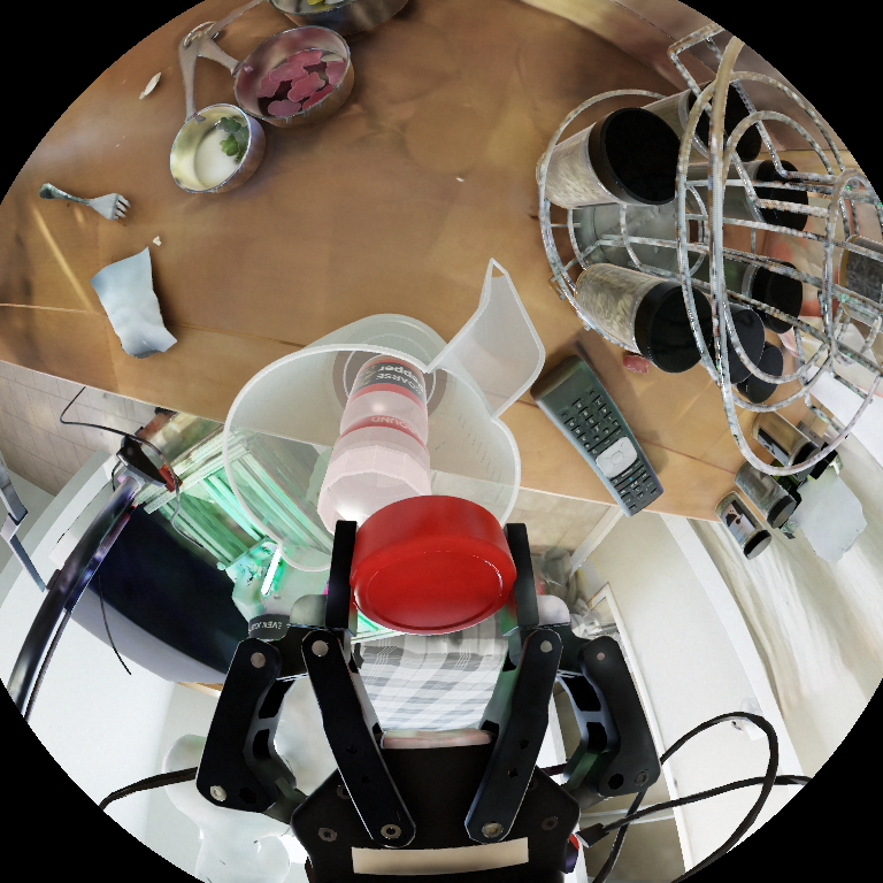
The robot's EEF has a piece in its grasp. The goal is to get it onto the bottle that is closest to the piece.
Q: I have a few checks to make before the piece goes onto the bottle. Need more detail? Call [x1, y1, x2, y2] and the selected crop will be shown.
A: [230, 330, 660, 760]
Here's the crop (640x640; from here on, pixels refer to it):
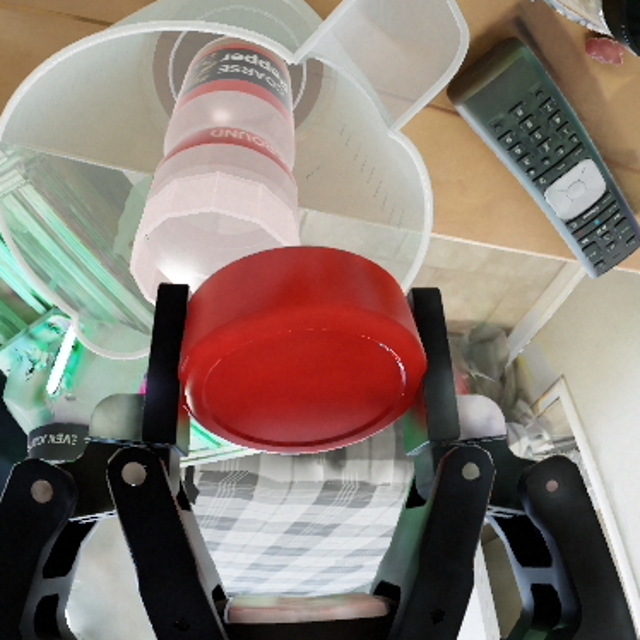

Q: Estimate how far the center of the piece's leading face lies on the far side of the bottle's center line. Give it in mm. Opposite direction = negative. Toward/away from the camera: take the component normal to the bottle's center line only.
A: -5.0

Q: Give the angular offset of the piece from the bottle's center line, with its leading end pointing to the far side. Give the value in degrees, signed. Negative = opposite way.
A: 5

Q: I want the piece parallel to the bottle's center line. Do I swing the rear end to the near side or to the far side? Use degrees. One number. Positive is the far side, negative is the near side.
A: 5

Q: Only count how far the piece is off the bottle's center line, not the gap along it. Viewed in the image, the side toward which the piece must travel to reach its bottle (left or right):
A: Left

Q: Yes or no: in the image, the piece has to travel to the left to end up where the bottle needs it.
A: Yes
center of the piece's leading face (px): (296, 332)
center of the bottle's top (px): (214, 275)
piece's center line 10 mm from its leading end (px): (299, 364)
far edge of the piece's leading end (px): (288, 398)
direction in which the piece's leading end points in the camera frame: [-0.10, -0.48, 0.87]

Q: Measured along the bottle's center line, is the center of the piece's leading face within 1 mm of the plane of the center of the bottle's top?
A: no
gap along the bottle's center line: 22.6 mm
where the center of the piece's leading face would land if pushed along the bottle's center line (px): (294, 267)
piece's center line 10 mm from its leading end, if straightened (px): (298, 366)
